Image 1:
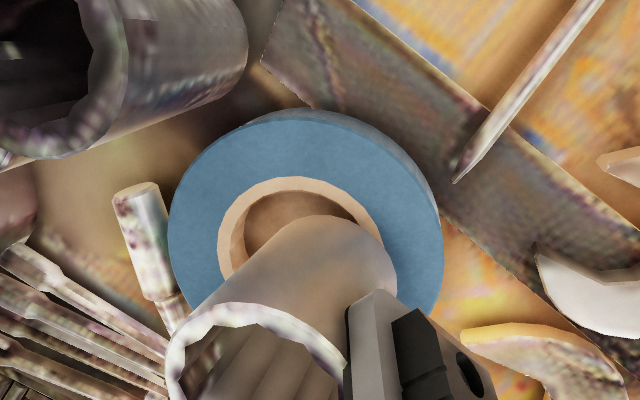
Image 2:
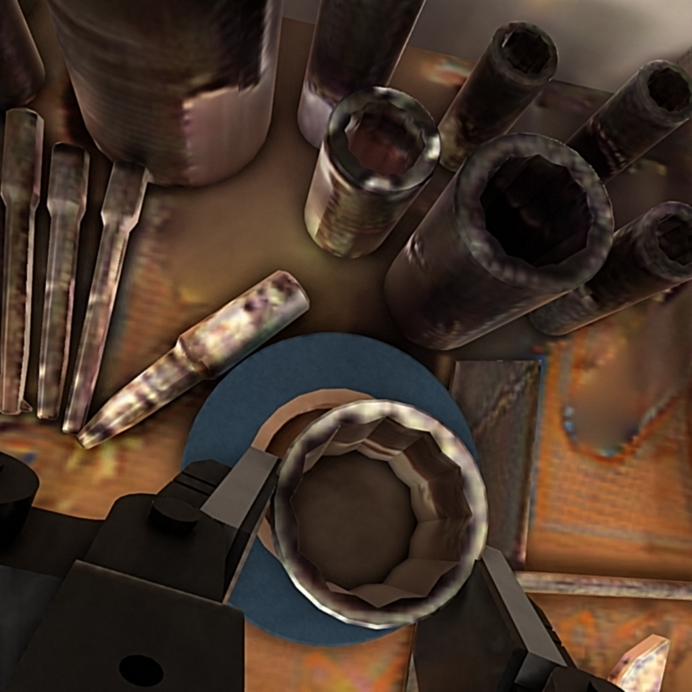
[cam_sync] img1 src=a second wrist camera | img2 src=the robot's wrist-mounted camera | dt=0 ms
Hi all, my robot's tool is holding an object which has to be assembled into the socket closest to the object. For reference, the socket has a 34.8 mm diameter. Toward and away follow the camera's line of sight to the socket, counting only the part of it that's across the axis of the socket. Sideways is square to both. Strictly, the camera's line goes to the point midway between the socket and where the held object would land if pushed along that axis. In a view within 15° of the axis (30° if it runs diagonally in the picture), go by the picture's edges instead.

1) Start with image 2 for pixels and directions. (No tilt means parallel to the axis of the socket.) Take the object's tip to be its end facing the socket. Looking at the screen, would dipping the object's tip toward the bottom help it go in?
No

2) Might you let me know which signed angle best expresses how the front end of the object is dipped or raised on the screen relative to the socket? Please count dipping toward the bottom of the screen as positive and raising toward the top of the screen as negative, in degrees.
+6°

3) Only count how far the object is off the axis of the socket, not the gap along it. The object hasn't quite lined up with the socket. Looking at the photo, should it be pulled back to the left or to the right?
It should be pulled back to the left.

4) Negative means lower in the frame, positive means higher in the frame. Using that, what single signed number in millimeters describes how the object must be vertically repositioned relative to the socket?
+8.1 mm

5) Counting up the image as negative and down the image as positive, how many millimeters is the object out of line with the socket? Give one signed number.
+8.1 mm

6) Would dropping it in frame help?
No

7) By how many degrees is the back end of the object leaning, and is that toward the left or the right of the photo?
3°, toward the left.
